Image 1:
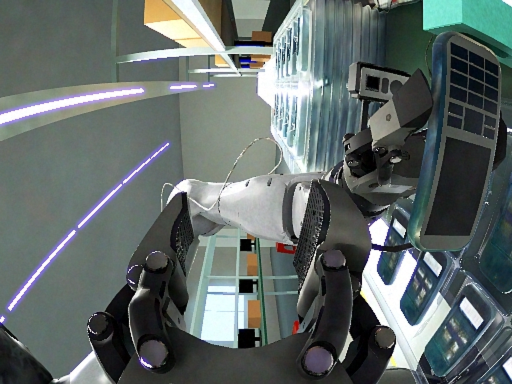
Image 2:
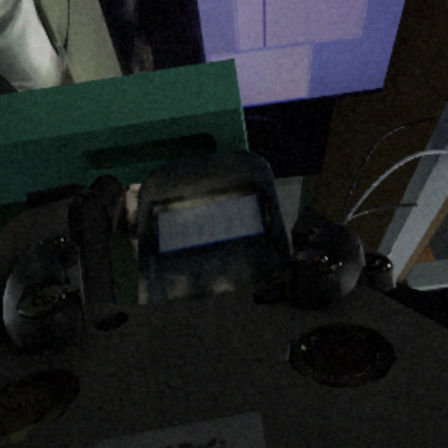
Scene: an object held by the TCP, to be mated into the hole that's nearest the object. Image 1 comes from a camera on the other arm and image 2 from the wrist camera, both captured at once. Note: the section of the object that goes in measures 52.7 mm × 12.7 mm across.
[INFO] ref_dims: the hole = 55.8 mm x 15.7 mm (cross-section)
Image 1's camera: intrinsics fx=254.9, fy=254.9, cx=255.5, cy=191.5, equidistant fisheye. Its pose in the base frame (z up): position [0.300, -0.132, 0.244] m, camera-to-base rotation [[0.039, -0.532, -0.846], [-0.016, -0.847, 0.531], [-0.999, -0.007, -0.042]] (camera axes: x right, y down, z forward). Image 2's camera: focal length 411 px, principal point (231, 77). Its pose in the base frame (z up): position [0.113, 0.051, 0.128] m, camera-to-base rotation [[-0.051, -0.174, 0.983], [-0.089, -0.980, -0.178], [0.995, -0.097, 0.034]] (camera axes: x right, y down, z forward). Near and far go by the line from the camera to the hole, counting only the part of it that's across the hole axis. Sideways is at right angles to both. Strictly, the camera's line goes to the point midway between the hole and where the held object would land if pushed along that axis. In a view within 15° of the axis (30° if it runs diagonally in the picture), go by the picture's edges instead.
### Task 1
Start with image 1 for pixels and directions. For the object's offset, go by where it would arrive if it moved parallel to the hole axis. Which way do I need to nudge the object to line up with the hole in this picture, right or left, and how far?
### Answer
Right, 11 mm
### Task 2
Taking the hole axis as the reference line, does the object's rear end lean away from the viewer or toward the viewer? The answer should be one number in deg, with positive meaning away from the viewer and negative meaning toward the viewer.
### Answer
-8
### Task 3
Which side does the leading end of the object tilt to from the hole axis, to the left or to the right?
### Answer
Left
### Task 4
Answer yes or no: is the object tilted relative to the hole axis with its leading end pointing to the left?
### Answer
Yes
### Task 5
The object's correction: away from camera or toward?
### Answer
Away from the camera.
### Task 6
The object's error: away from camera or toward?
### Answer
Toward the camera.
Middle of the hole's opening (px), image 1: (486, 46)
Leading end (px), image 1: (469, 41)
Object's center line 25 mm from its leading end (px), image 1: (469, 80)
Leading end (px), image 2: (202, 160)
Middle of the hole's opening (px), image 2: (148, 153)
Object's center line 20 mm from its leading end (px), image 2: (208, 207)
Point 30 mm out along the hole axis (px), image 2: (144, 222)
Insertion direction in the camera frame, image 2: [-0.09, -0.67, 0.73]
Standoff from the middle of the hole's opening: 4 mm
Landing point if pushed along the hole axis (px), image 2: (202, 153)
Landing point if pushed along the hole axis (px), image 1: (469, 35)
